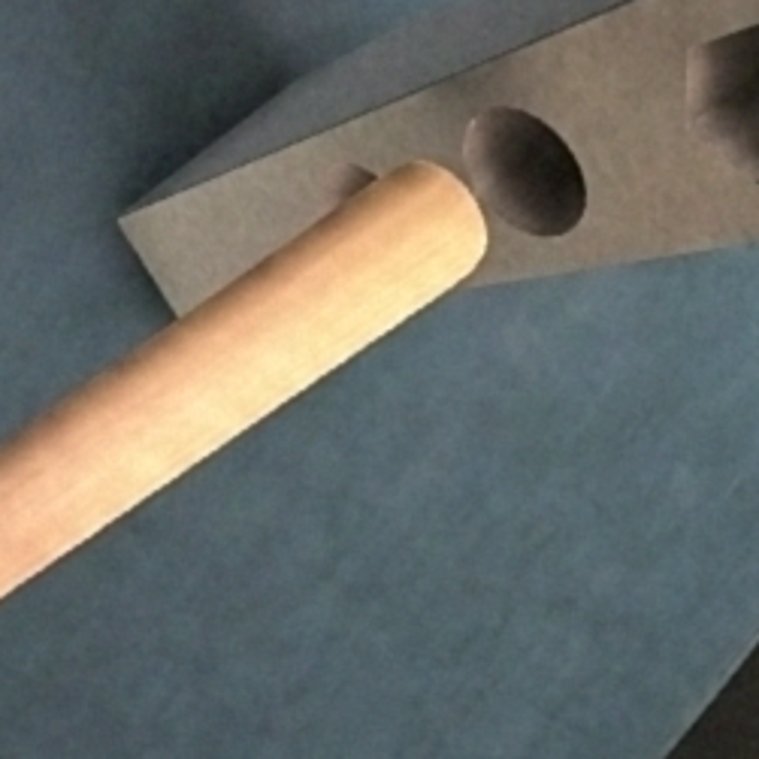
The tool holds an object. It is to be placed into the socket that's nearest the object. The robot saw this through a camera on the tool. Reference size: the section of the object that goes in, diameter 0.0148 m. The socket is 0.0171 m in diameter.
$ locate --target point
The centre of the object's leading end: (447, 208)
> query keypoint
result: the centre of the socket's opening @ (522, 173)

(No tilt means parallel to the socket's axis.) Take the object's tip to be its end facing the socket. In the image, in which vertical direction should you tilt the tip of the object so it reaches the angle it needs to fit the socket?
Up

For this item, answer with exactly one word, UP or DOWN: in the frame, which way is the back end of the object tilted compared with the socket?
UP

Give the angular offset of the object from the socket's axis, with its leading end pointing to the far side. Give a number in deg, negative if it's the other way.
-3

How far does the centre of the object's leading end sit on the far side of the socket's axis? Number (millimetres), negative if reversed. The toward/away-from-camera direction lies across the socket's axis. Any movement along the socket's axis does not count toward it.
-3.0
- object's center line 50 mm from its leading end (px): (78, 467)
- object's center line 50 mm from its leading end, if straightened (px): (92, 477)
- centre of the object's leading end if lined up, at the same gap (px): (445, 231)
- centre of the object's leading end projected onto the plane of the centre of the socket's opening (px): (526, 149)
